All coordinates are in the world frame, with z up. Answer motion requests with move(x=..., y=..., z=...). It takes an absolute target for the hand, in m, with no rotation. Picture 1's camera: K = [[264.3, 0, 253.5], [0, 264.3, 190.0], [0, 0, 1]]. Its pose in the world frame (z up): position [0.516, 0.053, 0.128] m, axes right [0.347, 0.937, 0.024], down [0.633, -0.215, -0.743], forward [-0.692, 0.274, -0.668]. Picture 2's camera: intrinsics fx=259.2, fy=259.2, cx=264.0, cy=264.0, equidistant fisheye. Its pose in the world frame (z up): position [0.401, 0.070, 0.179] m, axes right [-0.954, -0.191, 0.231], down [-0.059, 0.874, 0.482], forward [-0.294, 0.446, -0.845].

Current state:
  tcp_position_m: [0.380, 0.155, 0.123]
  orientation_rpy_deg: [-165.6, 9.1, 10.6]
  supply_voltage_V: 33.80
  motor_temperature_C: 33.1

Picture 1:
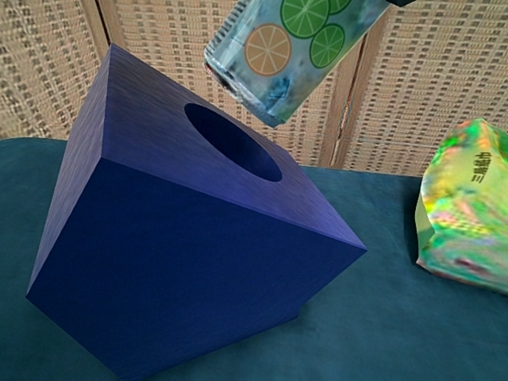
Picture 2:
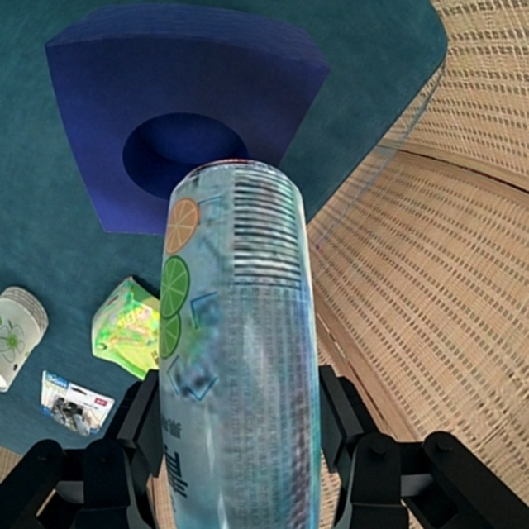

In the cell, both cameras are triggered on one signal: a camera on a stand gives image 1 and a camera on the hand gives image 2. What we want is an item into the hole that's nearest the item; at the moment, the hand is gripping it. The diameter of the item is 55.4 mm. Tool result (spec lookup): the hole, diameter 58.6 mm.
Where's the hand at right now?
[0.380, 0.155, 0.123]
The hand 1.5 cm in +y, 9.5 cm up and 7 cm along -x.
move(x=0.310, y=0.170, z=0.218)
